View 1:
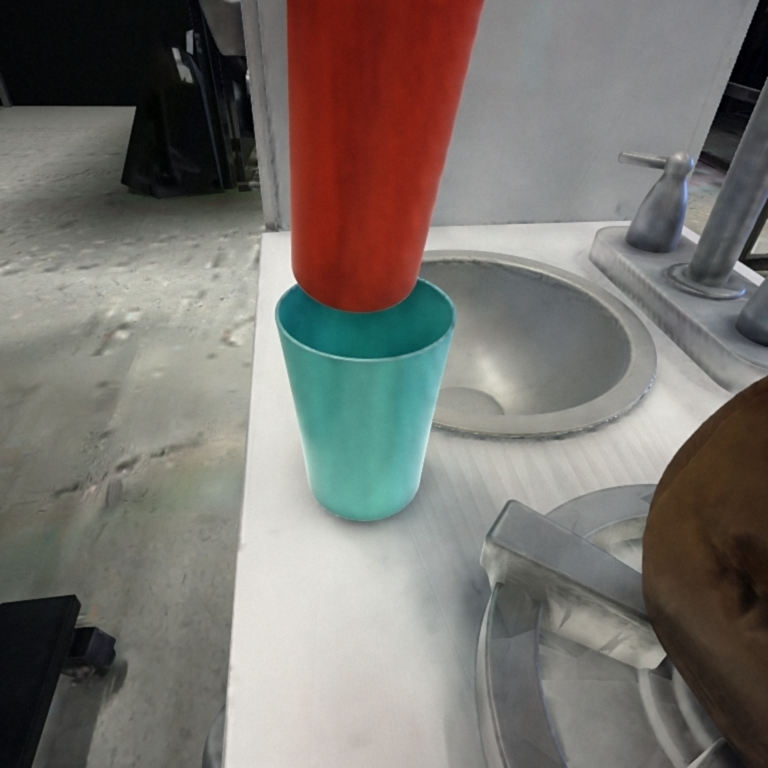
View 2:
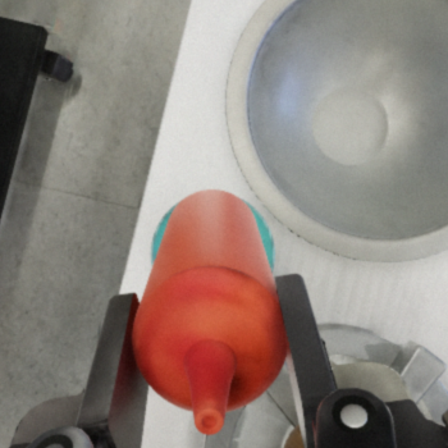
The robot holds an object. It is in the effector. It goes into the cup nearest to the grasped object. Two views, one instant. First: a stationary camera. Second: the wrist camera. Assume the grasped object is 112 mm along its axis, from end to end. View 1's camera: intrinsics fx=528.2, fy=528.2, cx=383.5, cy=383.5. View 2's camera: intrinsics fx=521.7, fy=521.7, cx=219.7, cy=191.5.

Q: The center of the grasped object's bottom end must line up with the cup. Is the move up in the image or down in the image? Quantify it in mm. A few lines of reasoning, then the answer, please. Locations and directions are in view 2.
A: Leading end at (212, 232), cup at (212, 254)
Gap along the axis ≈ 7.1 mm
Pushed straight in, it lands at (212, 232)
Its miss has a component of 21.9 px up in the image
Scale that way ≈ 2.56 px/mm
Offset = 21.9 / 2.56 = 8.6 mm
=> Down, 8.6 mm

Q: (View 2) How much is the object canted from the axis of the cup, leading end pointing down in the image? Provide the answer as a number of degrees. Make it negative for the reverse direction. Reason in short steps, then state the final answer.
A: Leading end at (212, 232)
50 mm back along its center line: (211, 282)
If it were straight, that would be at (211, 235)
The difference has a component of 47.6 px down in the image
At about 3.54 px/mm, that's 47.6 / 3.54 = 13.4 mm
Its back end leans asin(13.4 / 50) = 16° that way, so its leading end points up in the image
=> -16

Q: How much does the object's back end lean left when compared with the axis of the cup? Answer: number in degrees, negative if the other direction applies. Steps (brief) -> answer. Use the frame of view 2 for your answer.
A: Leading end at (212, 232)
50 mm back along its center line: (211, 282)
If it were straight, that would be at (211, 235)
The difference has a component of 0.2 px left
At about 3.52 px/mm, that's 0.2 / 3.52 = 0.1 mm
Its back end leans asin(0.1 / 50) = 0° that way
=> 0
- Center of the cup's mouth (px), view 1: (366, 308)
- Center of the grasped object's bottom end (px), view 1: (354, 270)
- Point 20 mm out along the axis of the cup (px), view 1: (367, 237)
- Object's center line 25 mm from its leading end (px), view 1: (363, 189)
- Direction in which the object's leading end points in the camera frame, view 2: [-0.01, -0.21, 0.98]
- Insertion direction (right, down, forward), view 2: [-0.01, 0.06, 1.00]
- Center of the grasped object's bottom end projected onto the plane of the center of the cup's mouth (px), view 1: (354, 293)

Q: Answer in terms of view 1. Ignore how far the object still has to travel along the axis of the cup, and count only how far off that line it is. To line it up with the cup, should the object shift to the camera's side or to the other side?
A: the camera's side

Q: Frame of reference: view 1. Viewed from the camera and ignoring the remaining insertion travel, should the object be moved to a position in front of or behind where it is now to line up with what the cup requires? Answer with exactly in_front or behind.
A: in_front
